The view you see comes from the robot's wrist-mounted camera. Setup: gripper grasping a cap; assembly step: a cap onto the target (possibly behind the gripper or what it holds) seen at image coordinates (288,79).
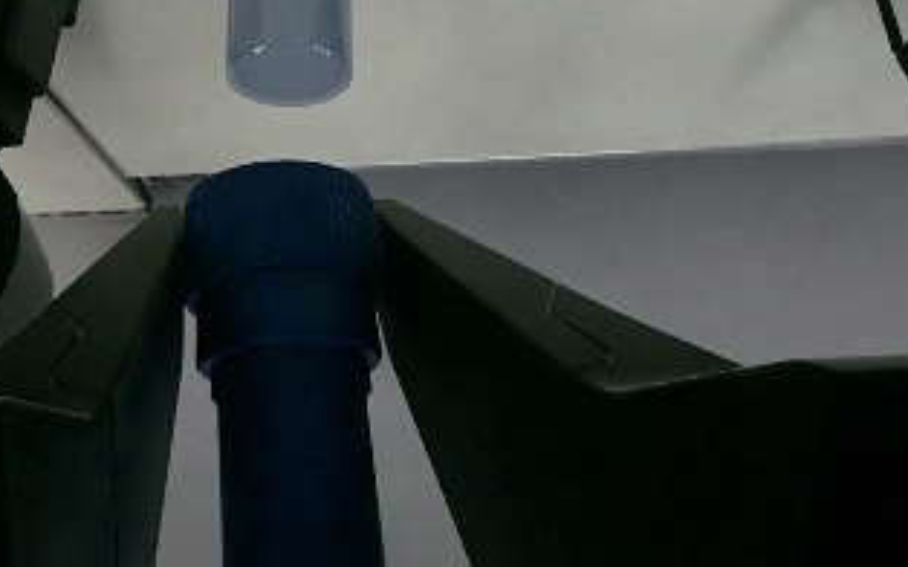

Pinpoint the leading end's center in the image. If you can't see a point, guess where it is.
(277, 205)
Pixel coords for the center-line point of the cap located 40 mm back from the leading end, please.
(302, 547)
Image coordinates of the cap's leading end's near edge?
(276, 158)
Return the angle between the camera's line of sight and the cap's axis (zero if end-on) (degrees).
65°
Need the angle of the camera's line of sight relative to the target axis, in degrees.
60°
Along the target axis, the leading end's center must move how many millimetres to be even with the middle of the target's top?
19.5 mm
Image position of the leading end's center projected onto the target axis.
(288, 197)
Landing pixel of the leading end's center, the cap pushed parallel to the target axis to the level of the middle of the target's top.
(278, 89)
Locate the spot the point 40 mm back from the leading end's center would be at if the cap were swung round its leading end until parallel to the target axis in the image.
(273, 548)
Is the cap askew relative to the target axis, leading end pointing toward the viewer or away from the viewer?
Away
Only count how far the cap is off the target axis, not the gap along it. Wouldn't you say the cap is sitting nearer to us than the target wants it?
No
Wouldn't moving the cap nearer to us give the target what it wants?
Yes
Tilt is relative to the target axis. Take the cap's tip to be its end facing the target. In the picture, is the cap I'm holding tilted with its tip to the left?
Yes
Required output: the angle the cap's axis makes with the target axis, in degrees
7°
